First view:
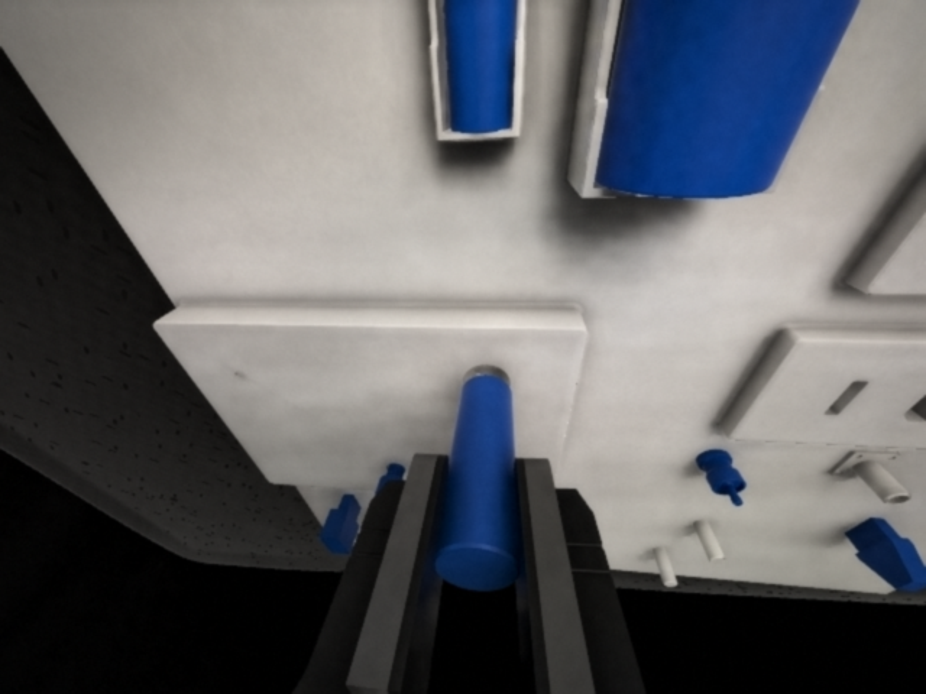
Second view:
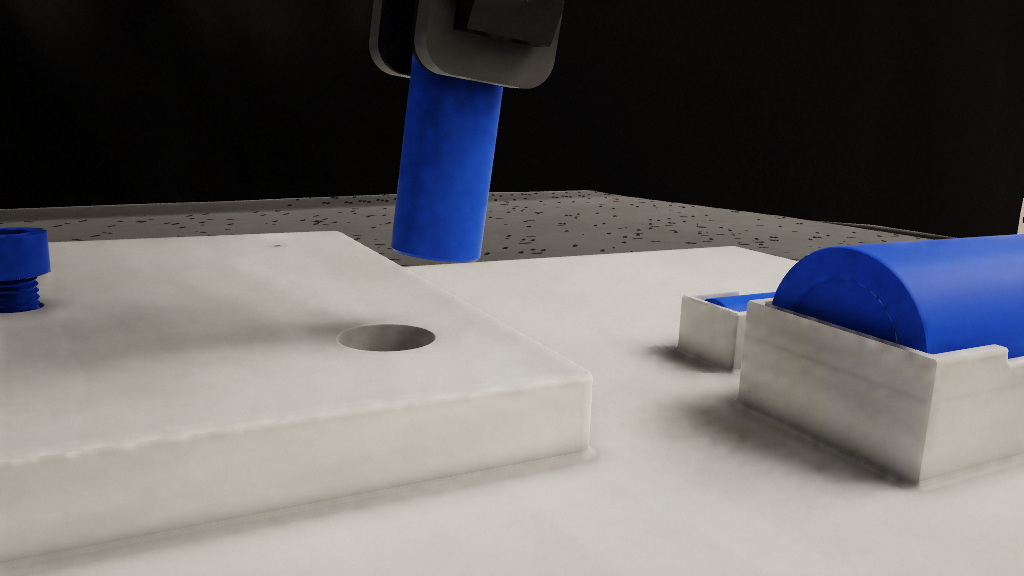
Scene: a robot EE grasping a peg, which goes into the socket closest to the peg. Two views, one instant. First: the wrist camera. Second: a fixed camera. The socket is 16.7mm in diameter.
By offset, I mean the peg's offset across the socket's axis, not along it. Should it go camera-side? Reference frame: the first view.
No.
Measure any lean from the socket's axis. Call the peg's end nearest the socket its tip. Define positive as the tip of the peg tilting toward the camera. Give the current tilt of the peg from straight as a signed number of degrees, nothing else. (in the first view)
-7
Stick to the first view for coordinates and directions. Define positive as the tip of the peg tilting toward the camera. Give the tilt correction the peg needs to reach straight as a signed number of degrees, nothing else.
7
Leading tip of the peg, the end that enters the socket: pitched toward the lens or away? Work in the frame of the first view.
Away
